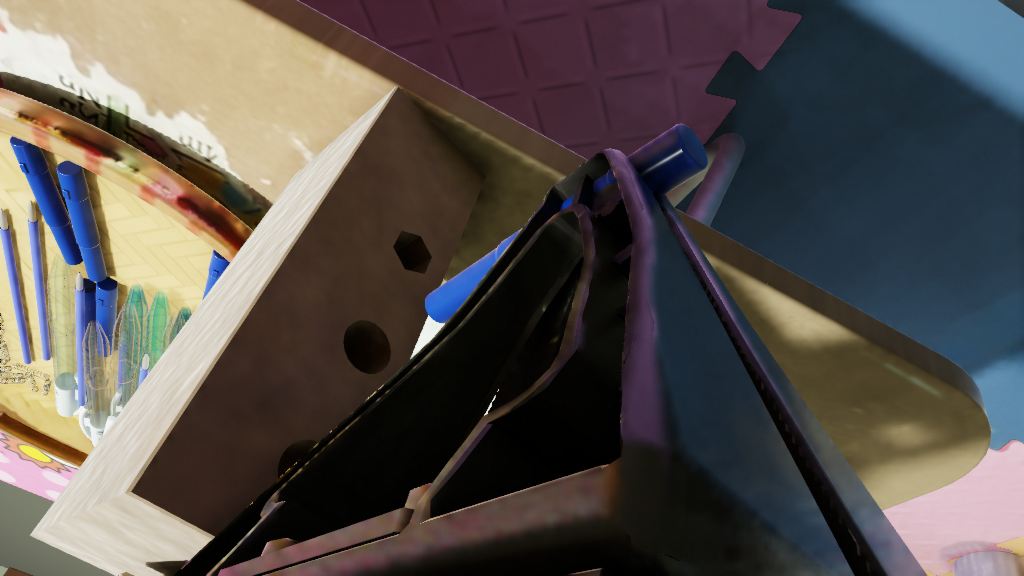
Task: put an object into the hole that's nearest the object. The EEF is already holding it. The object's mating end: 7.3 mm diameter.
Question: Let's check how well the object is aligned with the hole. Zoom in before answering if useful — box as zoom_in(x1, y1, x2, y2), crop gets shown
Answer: zoom_in(250, 200, 510, 460)
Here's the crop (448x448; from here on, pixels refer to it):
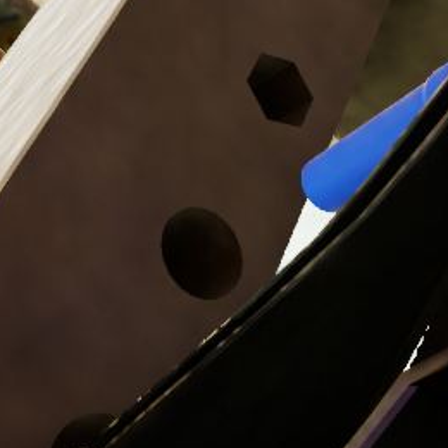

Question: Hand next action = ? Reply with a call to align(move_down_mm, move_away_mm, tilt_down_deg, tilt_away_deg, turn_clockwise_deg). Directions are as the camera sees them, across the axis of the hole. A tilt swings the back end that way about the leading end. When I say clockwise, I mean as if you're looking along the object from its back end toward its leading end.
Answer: align(0.5, -1.6, 4, 0, 0)
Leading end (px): (323, 187)
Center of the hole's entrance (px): (203, 253)
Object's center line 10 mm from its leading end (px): (382, 149)
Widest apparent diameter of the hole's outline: 96 px
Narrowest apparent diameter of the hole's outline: 76 px
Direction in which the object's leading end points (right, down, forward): [-0.68, 0.41, 0.61]
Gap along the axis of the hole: 21 mm
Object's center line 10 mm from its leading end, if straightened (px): (385, 155)
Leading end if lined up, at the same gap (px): (316, 196)
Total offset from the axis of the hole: 2 mm
